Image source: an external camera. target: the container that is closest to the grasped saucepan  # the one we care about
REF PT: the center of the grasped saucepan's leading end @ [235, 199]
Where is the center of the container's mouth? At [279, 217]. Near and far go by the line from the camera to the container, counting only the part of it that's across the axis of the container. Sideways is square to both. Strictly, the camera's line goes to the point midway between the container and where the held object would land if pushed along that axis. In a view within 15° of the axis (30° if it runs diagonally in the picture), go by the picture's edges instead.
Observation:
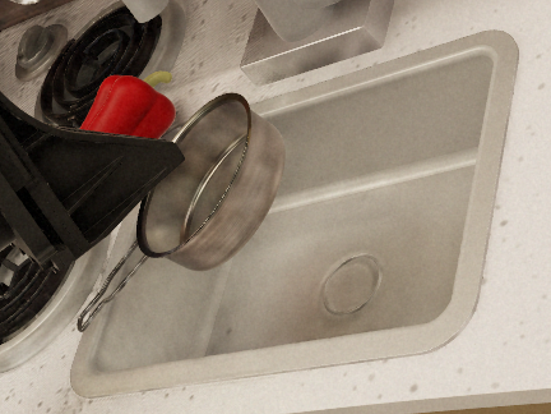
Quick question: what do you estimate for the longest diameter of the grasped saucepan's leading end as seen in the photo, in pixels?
161 px
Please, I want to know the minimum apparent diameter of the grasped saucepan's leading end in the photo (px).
69 px
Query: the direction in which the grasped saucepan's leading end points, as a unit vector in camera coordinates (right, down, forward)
[0.78, 0.47, 0.41]
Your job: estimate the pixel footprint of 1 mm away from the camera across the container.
1.1
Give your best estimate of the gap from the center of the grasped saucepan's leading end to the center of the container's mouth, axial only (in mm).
16.6 mm
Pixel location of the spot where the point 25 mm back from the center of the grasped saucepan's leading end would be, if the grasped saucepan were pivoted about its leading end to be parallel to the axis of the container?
[205, 173]
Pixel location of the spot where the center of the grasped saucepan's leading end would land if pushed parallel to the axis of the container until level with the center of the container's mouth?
[254, 216]
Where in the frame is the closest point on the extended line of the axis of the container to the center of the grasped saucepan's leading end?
[260, 199]
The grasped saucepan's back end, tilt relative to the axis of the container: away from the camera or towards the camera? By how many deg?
away, 8°
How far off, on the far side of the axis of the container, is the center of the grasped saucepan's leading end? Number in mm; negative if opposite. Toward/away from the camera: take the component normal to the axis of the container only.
17.4
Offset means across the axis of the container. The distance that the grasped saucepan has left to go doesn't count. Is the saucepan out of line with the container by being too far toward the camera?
No
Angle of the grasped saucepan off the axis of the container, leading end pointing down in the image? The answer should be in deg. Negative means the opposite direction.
-10
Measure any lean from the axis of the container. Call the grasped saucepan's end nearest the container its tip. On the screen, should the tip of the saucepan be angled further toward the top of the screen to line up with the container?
No
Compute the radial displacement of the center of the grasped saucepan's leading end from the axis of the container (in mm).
19.4 mm
